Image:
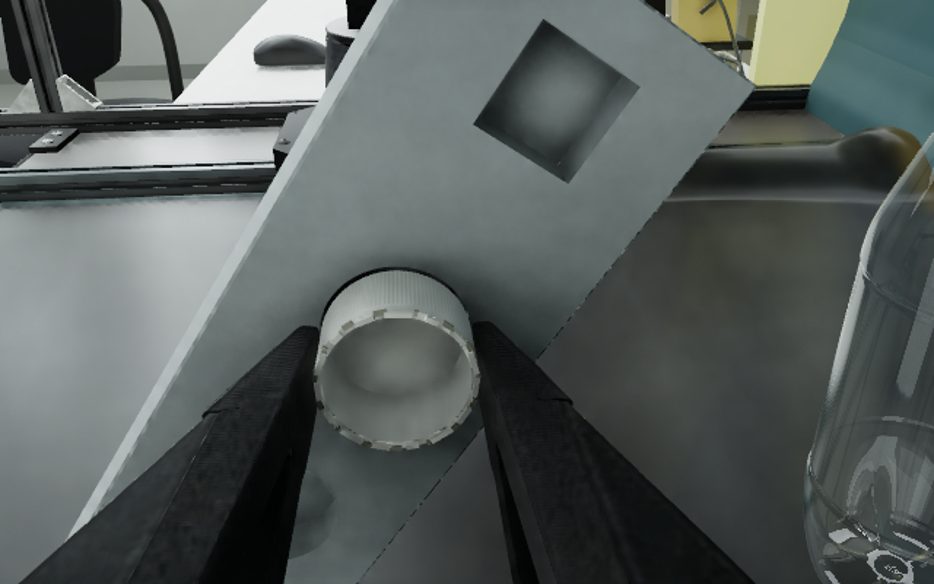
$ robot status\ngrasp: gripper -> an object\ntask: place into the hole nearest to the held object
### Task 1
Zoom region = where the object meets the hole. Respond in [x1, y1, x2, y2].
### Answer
[240, 180, 530, 470]
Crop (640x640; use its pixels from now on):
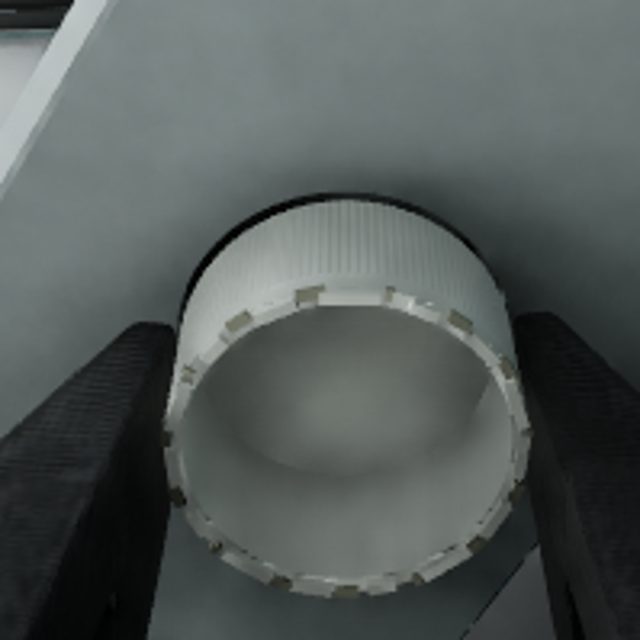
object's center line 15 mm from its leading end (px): (348, 430)
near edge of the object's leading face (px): (345, 194)
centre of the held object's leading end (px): (346, 339)
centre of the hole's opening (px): (344, 339)
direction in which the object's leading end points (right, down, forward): [-0.09, -0.46, 0.88]
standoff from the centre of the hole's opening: 2.6 mm
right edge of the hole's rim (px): (509, 337)
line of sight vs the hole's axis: 31°
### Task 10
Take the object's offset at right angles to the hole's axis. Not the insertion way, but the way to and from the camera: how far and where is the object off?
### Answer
1.6 mm too close to the camera
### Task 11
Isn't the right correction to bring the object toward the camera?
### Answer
No
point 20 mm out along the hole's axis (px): (345, 465)
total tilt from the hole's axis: 1°
